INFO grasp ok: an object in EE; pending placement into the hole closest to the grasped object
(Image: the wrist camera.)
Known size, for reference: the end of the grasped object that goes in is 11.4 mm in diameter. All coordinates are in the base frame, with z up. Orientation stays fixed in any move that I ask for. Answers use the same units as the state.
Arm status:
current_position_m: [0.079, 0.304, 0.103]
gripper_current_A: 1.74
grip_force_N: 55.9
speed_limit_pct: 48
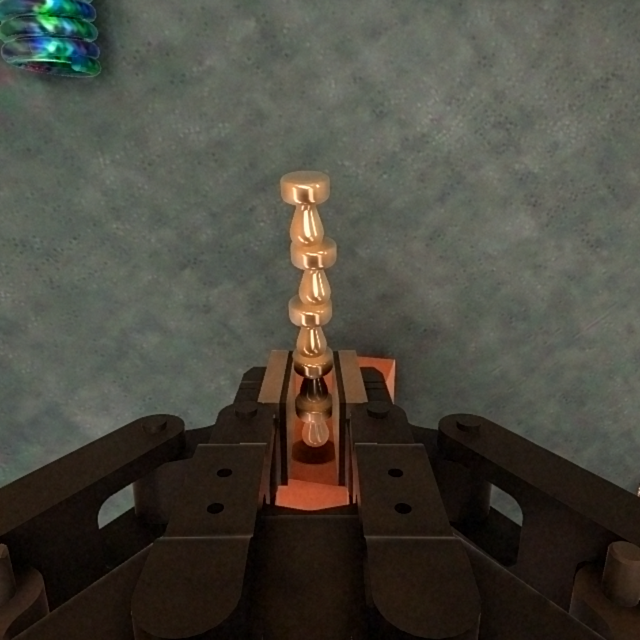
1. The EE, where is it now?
[0.079, 0.304, 0.103]
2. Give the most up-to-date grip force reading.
55.9 N
